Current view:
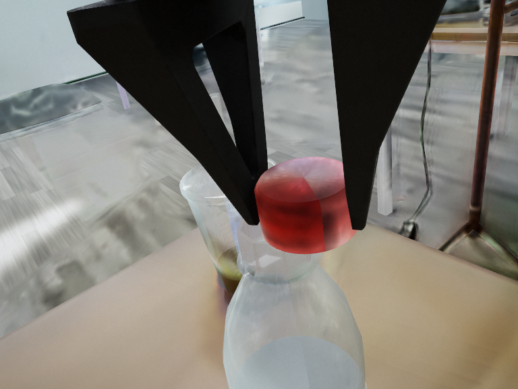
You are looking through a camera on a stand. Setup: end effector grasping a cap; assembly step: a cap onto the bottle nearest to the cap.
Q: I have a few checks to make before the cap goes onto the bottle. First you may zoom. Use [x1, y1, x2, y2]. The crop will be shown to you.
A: [160, 90, 450, 380]
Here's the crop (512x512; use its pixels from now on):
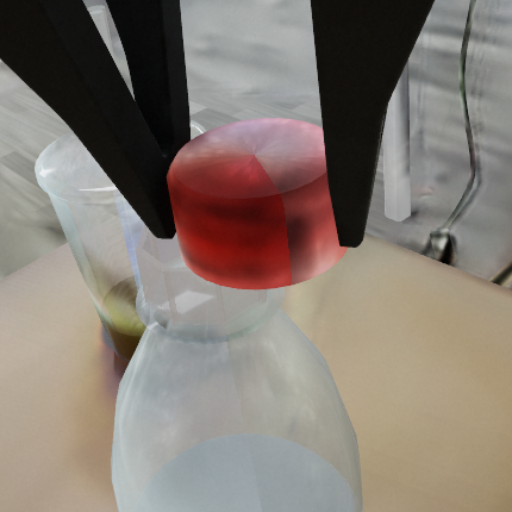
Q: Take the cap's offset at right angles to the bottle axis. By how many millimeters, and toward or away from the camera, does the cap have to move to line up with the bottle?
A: 11.4 mm away from the camera.
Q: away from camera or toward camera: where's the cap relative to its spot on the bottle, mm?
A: toward camera, 11.4 mm
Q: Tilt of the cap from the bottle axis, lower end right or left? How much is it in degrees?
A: Right, 1 degree
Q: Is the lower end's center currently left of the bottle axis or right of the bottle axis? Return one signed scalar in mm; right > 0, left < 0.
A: 12.0
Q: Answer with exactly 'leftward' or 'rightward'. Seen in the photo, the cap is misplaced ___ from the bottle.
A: rightward
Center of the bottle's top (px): x=201, y=234
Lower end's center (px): x=263, y=235
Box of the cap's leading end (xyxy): [179, 190, 351, 289]
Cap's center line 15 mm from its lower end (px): x=254, y=165
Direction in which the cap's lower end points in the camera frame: [0.17, 0.86, 0.48]
